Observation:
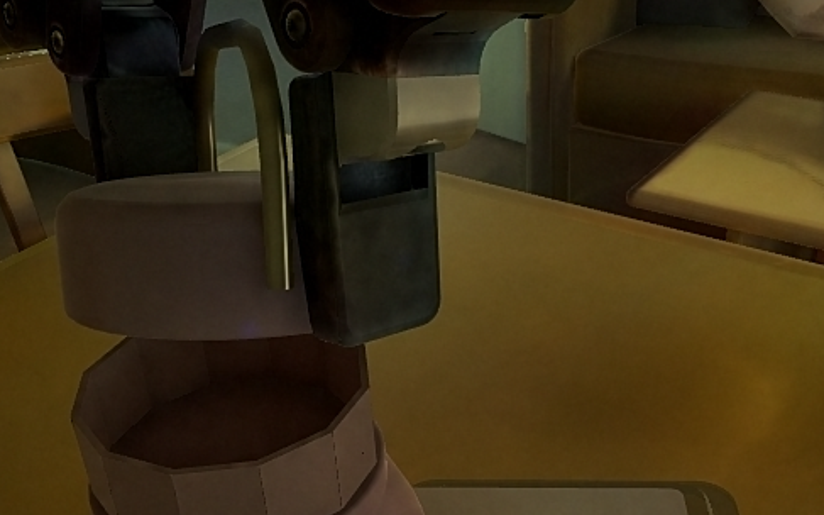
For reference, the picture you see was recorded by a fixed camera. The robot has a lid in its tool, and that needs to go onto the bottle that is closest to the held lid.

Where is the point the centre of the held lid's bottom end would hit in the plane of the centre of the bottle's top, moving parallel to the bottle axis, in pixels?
[254, 364]
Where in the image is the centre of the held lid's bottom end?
[243, 299]
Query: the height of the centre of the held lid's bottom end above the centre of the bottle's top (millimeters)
13.7 mm
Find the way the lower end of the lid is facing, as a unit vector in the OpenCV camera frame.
[0.01, 0.96, 0.29]
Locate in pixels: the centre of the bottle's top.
[223, 379]
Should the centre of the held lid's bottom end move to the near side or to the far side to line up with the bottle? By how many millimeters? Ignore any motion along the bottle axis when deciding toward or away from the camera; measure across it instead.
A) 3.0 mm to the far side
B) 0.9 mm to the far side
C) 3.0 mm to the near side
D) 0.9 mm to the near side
C
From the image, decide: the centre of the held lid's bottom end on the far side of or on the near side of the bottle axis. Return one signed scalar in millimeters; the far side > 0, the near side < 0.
3.0
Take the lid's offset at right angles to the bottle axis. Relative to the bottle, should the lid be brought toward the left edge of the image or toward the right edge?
It should be brought toward the left edge.
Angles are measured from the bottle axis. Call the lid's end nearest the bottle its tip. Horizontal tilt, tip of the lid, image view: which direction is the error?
Left
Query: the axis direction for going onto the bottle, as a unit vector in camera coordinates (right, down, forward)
[0.05, 0.82, 0.57]
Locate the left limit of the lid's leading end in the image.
[65, 309]
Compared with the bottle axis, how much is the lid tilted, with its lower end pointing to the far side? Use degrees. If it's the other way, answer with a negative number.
-17
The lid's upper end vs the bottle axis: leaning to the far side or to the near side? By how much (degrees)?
far side, 17°
